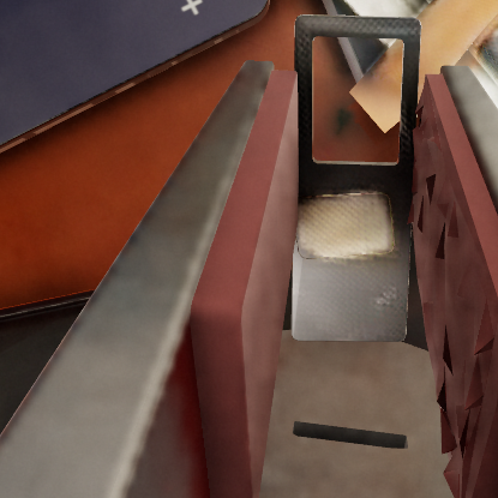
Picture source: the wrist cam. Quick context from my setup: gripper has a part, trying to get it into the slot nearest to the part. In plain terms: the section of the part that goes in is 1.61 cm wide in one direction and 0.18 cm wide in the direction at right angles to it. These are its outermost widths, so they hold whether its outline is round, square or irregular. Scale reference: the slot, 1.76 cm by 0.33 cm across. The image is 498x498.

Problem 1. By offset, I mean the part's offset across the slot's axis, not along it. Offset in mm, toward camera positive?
3.7 mm
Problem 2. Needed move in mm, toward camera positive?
-3.7 mm
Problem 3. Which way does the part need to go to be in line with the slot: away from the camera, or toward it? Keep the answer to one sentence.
It needs to go away from the camera.
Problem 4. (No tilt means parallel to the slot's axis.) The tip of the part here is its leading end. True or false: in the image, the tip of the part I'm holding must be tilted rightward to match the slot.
False
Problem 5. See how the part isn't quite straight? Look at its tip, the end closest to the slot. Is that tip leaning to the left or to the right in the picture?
Right
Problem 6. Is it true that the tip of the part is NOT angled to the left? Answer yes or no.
yes
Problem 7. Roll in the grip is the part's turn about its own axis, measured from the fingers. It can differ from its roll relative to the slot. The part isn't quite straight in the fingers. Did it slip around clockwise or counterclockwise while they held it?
It slipped around clockwise, 2 degrees.
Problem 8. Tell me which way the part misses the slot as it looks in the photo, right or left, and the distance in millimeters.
Left, 2.3 millimeters
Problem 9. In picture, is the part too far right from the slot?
No
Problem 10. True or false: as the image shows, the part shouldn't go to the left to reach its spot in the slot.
True
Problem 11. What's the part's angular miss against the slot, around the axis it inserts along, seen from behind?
2 degrees clockwise
